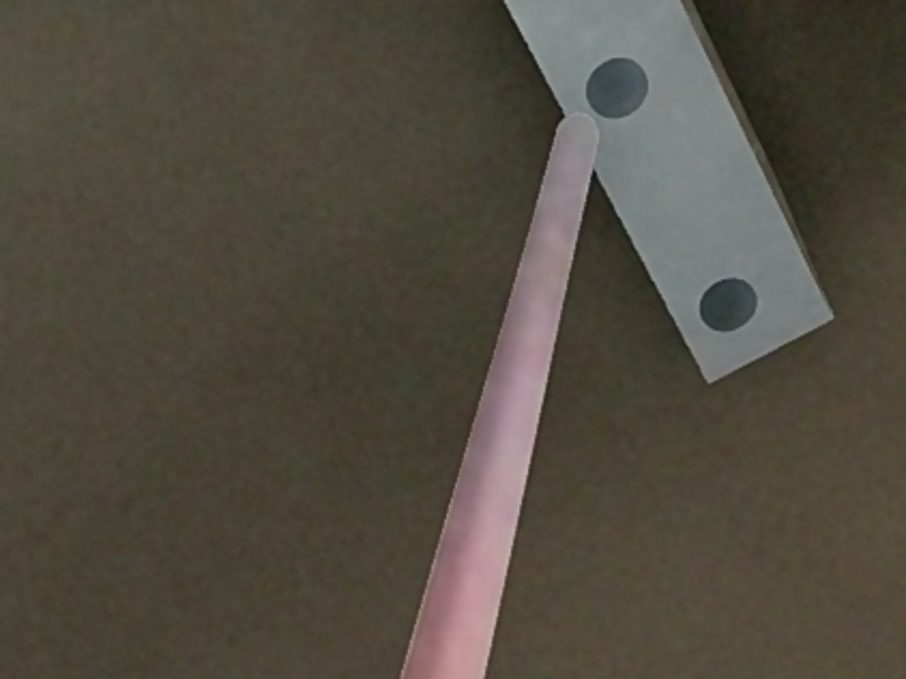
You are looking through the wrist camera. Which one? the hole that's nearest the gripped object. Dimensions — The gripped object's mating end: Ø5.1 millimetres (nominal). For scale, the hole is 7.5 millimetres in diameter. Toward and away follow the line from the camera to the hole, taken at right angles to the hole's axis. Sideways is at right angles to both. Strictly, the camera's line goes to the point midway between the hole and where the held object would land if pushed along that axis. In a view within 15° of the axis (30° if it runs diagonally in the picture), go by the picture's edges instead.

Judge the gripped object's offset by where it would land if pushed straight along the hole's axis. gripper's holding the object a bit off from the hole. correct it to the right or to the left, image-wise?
to the right
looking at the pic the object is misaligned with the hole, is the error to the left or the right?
to the left
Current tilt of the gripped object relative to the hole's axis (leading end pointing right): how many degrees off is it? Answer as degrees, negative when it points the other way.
+14
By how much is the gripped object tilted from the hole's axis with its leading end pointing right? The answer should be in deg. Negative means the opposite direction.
+14
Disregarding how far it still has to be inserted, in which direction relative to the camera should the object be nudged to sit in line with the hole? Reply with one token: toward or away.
away
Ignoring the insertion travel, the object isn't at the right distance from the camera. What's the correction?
Move it farther from the camera.
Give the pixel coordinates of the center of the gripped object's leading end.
(579, 127)
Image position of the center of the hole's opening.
(617, 88)
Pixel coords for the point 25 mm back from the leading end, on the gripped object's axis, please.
(552, 236)
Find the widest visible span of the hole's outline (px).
65 px
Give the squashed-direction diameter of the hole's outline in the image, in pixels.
58 px
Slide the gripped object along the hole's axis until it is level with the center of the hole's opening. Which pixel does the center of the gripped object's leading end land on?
(557, 52)
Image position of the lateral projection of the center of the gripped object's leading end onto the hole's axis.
(642, 163)
